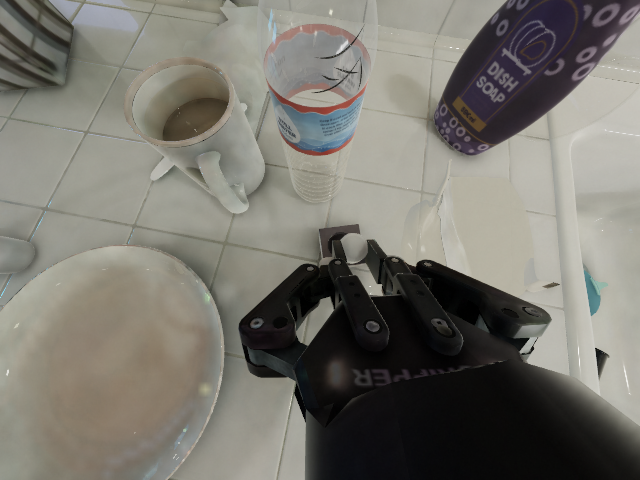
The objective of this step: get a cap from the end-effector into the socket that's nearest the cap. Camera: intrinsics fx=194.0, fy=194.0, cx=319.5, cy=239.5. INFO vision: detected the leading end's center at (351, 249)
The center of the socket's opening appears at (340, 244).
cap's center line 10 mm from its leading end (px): (353, 247)
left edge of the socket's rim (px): (327, 244)
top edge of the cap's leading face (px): (350, 235)
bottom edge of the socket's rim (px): (341, 258)
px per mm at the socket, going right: 1.0
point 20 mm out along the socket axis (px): (343, 240)
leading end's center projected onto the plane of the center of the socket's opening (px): (347, 252)
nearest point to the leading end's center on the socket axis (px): (343, 240)
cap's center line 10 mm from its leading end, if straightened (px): (353, 247)
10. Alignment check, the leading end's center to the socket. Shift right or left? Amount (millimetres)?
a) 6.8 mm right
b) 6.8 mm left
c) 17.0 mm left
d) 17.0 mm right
b
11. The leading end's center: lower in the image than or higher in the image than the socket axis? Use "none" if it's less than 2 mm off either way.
lower
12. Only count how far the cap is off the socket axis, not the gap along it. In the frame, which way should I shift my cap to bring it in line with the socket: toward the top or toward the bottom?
top
